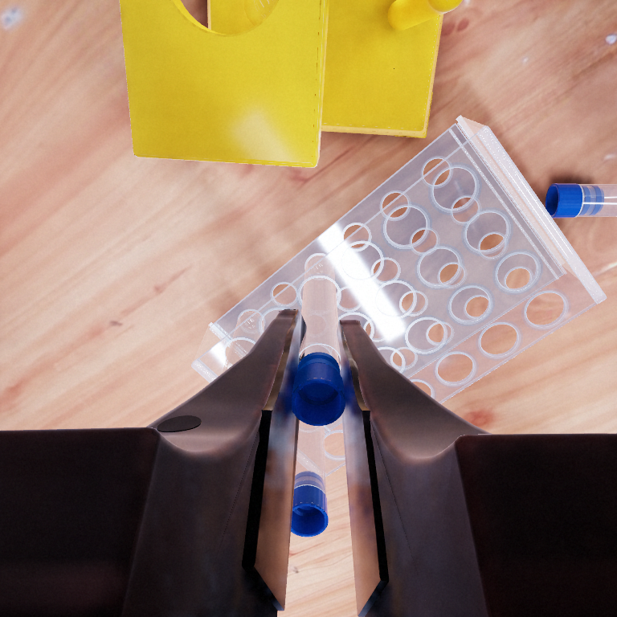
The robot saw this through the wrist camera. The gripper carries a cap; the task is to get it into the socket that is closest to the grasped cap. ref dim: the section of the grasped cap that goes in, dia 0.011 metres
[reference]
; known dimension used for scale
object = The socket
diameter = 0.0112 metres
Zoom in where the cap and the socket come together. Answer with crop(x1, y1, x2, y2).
crop(250, 310, 380, 440)
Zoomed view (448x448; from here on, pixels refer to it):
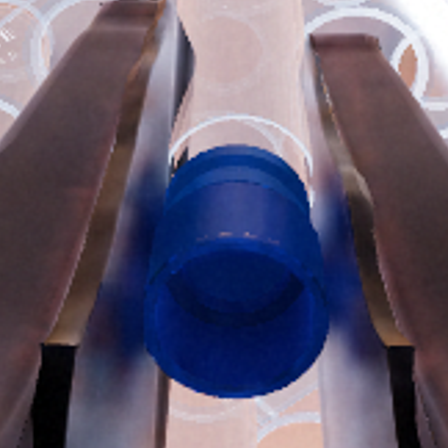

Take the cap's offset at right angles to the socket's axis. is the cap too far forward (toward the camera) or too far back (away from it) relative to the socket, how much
too far forward, 0.6 mm

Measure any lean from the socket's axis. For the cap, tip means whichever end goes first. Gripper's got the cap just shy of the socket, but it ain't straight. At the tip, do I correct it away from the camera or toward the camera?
Toward

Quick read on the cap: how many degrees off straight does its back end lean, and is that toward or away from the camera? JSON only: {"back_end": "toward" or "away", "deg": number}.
{"back_end": "toward", "deg": 2.9}

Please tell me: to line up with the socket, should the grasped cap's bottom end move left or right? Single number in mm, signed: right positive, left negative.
0.1
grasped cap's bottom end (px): (236,198)
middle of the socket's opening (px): (238,182)
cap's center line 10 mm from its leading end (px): (235,268)
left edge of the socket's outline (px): (165,180)
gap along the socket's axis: 3.3 mm
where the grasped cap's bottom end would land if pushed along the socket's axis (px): (237,175)
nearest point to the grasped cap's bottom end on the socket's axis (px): (238,205)
